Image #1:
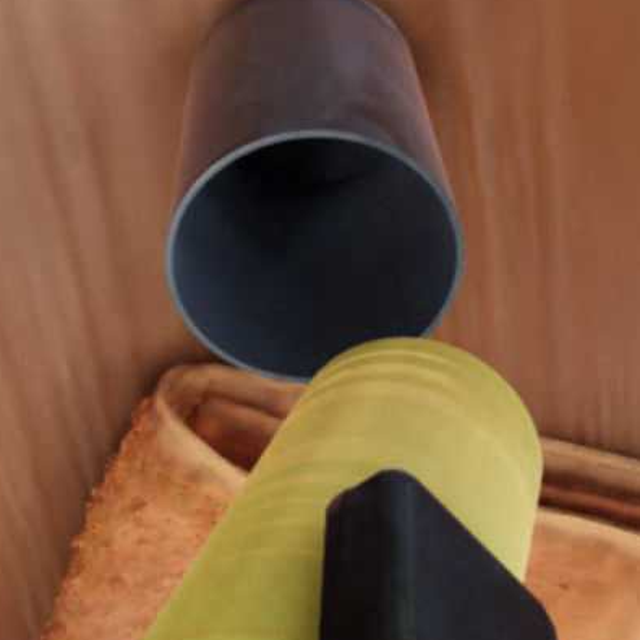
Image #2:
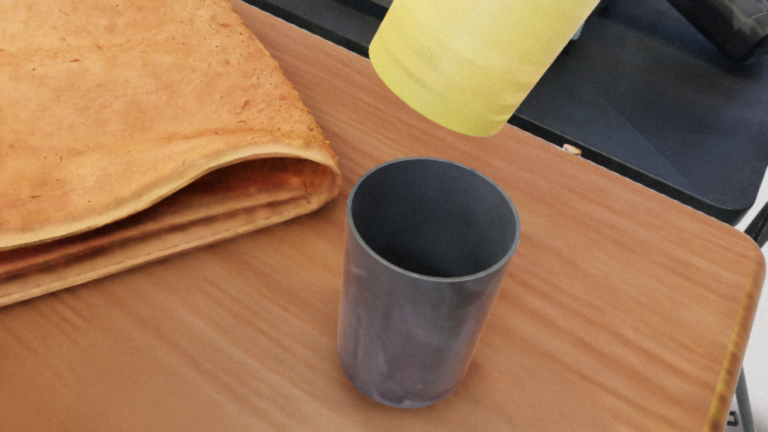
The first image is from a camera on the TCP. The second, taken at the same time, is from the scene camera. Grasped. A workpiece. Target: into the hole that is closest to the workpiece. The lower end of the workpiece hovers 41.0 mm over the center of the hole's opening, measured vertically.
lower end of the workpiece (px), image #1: (414, 454)
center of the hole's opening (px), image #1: (315, 264)
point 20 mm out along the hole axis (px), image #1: (321, 347)
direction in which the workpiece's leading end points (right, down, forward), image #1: [0.24, -0.26, 0.93]
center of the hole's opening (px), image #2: (434, 212)
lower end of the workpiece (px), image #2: (436, 85)
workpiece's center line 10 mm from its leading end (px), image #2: (465, 41)
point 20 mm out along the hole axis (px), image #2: (448, 149)
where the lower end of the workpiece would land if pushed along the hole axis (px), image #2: (408, 231)
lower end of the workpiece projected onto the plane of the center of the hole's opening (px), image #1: (383, 263)
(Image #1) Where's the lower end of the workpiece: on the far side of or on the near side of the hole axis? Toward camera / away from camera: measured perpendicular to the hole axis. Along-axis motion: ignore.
far side
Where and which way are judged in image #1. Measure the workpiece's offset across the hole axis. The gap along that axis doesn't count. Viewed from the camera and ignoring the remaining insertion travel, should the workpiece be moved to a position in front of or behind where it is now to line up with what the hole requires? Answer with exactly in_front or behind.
in_front
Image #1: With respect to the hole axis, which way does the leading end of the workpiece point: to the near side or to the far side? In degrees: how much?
16° to the far side
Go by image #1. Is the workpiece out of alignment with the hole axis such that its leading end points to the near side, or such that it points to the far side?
far side
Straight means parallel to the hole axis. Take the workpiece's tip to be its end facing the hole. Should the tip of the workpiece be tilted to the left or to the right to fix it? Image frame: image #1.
The tip should be tilted to the left.
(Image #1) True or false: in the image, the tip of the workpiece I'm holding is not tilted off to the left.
True
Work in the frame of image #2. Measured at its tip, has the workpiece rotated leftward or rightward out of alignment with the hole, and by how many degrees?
Leftward, 21°
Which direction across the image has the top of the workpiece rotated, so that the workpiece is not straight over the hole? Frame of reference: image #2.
Right
